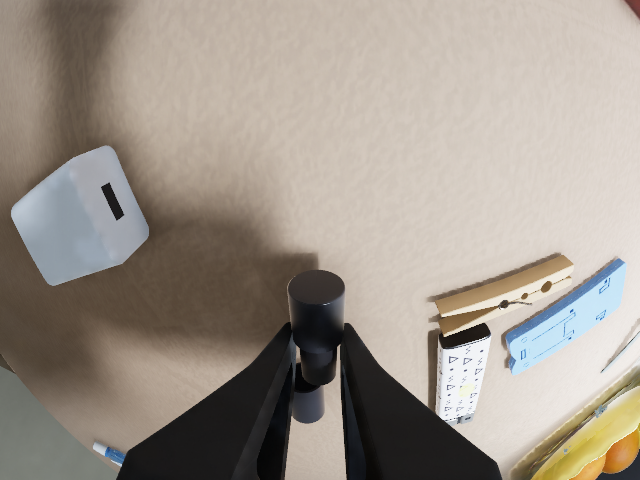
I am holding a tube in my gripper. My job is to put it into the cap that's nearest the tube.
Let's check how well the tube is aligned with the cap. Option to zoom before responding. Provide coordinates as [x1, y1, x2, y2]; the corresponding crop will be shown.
[200, 260, 390, 450]
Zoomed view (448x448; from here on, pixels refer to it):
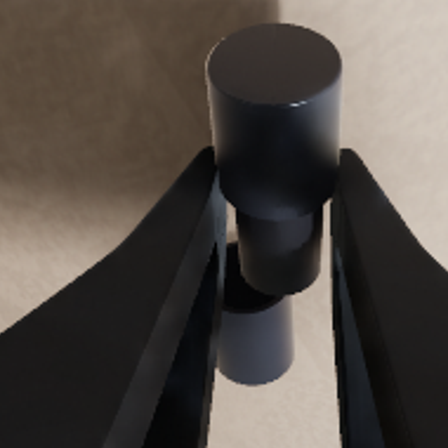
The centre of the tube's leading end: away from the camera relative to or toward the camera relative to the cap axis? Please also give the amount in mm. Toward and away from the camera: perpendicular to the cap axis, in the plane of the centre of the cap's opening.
Toward, 6.9 mm
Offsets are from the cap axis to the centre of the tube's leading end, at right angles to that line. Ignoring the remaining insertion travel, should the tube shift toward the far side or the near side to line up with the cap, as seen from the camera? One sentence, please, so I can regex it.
It should shift toward the far side.
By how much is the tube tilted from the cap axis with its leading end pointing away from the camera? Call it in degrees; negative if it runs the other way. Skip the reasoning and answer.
1
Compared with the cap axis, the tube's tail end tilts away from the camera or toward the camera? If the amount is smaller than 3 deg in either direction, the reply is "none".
none
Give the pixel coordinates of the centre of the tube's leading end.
[280, 263]
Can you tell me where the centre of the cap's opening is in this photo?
[244, 275]
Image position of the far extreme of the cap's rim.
[243, 243]
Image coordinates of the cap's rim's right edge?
[286, 272]
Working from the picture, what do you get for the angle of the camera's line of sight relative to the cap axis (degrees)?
37 deg
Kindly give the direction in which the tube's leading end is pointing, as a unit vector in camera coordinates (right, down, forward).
[0.02, 0.87, 0.48]
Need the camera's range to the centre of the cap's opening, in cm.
13.6 cm
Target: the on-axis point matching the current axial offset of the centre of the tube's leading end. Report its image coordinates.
[240, 235]
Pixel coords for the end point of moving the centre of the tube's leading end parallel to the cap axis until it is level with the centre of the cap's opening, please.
[282, 302]
